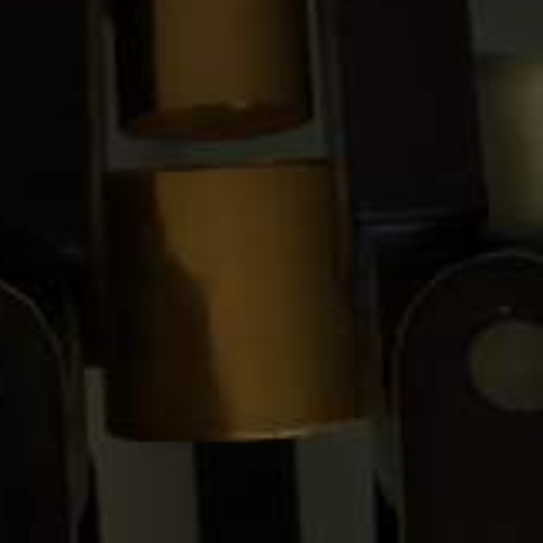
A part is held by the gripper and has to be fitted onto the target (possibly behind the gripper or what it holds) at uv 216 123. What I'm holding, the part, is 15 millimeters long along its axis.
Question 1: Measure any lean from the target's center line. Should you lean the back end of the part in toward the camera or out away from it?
toward
